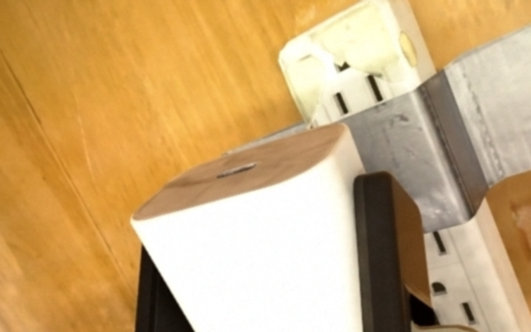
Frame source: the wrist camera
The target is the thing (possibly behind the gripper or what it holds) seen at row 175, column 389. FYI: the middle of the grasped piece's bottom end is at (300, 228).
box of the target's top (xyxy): [312, 86, 469, 251]
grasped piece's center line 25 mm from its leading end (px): (261, 296)
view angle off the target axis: 23°
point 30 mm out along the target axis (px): (360, 205)
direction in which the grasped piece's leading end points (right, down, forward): [0.28, -0.51, 0.82]
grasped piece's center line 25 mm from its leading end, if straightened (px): (244, 278)
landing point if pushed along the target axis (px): (391, 147)

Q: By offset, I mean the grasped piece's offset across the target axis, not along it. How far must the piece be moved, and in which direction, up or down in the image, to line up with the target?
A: 10 mm down

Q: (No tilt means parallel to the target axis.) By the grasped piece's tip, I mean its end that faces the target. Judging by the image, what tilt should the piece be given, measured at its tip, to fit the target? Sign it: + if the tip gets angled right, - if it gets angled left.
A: 7°

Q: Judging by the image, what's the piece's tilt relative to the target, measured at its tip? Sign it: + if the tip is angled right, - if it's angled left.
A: -7°

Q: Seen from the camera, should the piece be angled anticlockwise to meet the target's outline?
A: Yes

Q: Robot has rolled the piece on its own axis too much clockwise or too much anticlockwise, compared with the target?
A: clockwise

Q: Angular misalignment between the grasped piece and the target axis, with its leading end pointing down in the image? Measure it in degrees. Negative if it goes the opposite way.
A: -7

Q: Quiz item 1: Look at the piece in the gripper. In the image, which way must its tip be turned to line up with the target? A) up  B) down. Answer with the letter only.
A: B
